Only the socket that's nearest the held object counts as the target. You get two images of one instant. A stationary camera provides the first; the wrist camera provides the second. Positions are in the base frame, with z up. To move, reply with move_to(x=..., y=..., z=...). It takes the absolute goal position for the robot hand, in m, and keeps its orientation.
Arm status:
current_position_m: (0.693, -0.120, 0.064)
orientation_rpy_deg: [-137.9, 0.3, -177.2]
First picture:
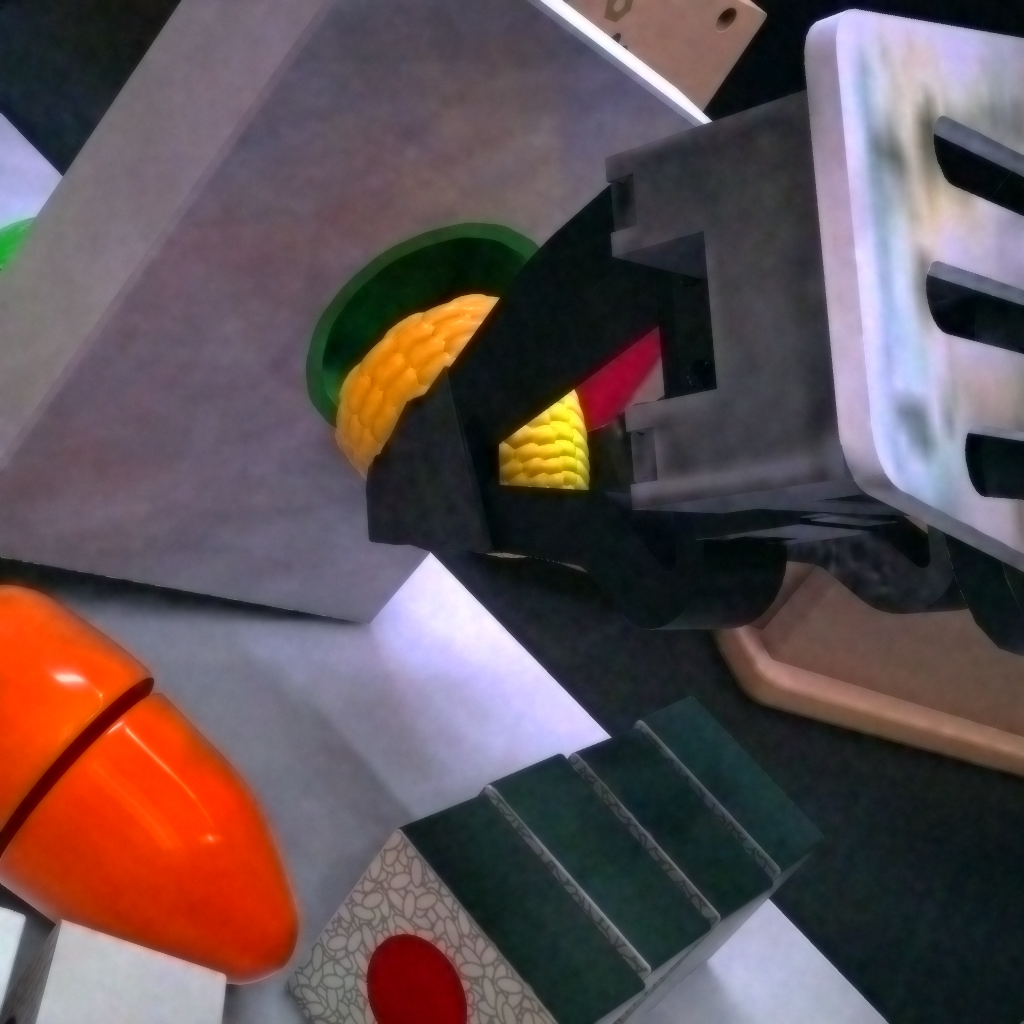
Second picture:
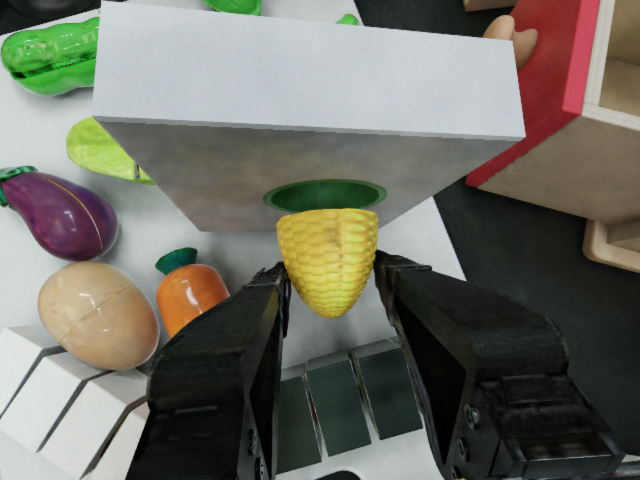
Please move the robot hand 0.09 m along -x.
move_to(x=0.603, y=-0.120, z=0.064)
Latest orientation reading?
[-137.9, 0.3, -177.2]
